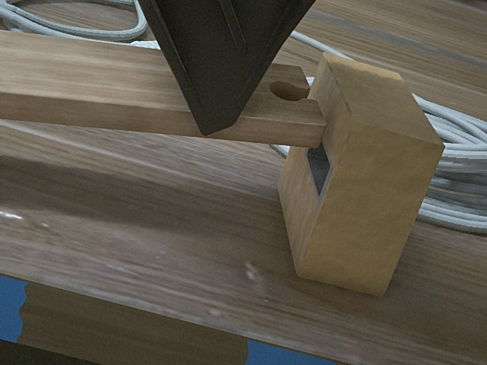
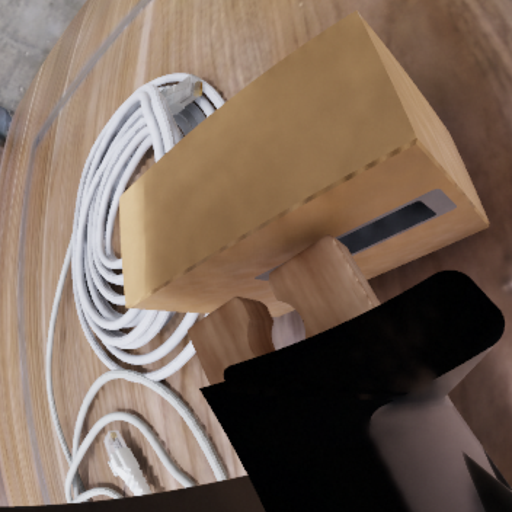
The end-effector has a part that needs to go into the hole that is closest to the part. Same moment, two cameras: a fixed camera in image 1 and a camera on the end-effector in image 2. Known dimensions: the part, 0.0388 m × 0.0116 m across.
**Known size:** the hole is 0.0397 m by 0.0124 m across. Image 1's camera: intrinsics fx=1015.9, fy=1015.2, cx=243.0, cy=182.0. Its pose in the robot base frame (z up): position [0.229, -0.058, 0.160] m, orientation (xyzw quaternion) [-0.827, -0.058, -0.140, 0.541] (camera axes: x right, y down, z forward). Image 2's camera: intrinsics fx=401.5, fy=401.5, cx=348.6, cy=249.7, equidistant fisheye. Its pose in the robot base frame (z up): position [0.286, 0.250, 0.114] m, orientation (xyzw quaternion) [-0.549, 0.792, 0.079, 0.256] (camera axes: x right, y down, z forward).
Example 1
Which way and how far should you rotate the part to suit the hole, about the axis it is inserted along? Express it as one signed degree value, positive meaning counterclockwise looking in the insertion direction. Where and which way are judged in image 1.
+13.5°
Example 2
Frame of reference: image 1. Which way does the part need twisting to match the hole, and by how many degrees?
Counterclockwise, 13.5°
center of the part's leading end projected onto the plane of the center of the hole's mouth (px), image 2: [258, 262]
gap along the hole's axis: 6 mm
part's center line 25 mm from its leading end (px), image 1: [248, 99]
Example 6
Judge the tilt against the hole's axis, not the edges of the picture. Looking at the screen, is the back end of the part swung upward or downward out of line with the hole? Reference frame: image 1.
downward
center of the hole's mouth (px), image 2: [351, 244]
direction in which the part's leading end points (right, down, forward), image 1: [0.94, 0.07, 0.33]
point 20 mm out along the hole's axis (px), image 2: [376, 327]
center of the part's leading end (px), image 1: [310, 106]
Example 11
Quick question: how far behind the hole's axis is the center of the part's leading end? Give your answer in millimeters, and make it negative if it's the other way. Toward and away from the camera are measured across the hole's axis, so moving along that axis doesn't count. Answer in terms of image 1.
11
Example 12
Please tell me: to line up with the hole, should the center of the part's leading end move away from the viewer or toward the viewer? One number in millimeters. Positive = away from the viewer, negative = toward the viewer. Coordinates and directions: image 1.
-11
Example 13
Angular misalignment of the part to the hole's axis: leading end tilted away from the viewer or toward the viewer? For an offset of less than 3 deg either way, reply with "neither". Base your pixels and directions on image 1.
away
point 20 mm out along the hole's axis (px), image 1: [266, 146]
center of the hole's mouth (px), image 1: [317, 160]
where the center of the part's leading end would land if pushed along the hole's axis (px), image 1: [324, 110]
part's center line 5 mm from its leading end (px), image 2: [273, 307]
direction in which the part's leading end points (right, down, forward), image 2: [-0.48, -0.81, 0.32]
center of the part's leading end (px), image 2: [263, 287]
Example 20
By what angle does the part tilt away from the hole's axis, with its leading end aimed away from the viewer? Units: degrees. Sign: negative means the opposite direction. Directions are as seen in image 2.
2.3
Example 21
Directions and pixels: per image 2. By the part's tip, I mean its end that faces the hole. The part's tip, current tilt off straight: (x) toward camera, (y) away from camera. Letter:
y
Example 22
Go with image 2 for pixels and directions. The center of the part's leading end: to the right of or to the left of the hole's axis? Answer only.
left
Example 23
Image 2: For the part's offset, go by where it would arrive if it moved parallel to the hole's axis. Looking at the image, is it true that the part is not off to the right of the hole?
Yes
